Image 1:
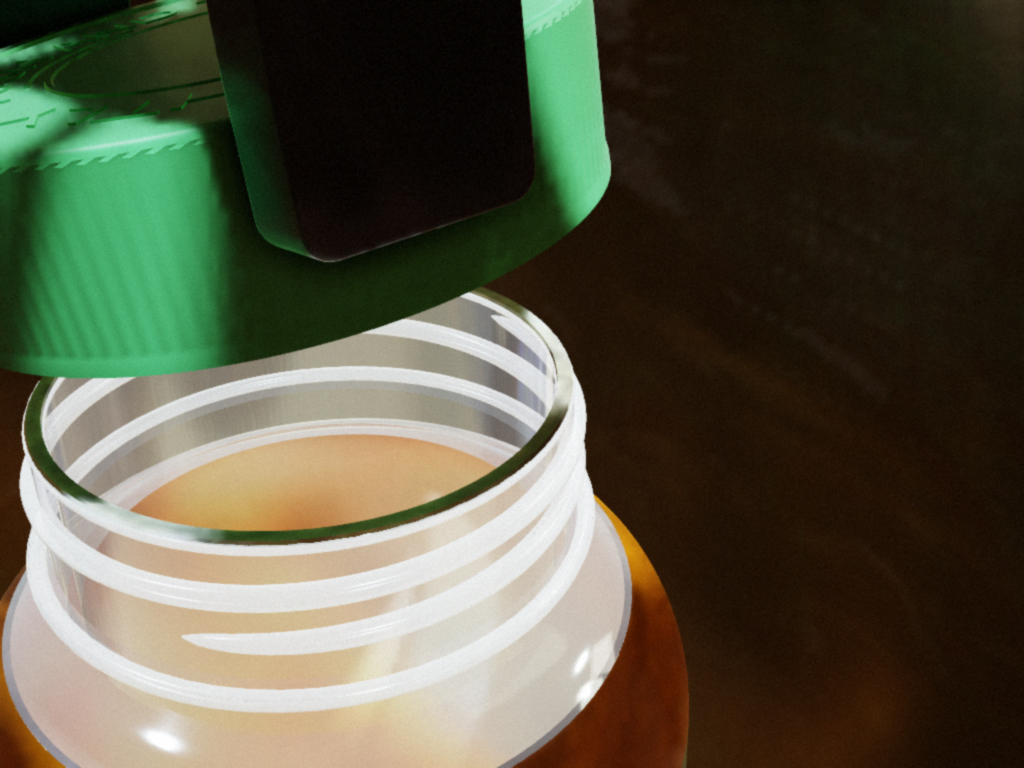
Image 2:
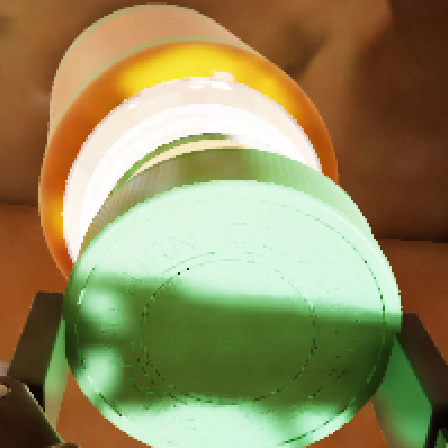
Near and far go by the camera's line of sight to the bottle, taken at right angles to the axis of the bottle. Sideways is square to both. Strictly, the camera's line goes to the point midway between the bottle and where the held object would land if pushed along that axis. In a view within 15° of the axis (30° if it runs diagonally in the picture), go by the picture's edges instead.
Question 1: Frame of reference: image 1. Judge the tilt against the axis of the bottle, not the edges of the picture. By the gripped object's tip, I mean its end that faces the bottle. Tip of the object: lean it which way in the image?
Left
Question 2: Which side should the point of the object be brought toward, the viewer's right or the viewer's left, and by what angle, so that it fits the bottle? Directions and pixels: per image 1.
The viewer's left, 9°
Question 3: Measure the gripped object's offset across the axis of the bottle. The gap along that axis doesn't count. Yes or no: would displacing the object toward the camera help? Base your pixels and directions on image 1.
No
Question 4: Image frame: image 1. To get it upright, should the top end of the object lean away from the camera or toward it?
toward
